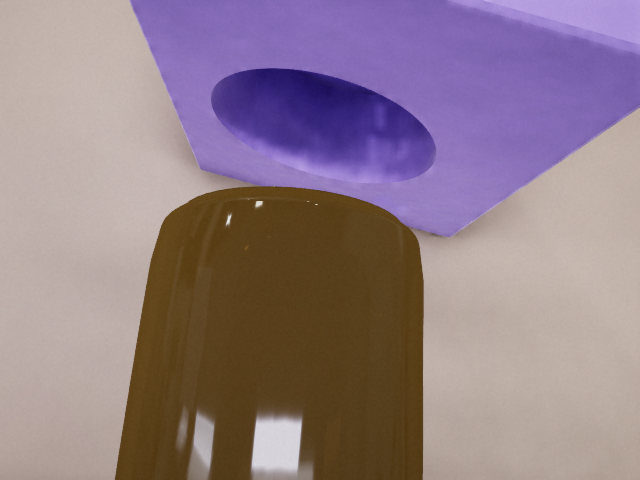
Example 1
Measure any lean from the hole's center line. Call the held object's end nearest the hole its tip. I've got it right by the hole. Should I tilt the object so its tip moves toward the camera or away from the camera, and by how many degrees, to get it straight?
Tip toward the camera, 4.1°

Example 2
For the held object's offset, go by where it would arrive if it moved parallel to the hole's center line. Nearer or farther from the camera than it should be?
nearer

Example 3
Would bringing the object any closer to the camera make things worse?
Yes

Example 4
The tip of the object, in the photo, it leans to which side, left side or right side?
left

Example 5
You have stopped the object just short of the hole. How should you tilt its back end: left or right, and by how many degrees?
Left, 10.3°
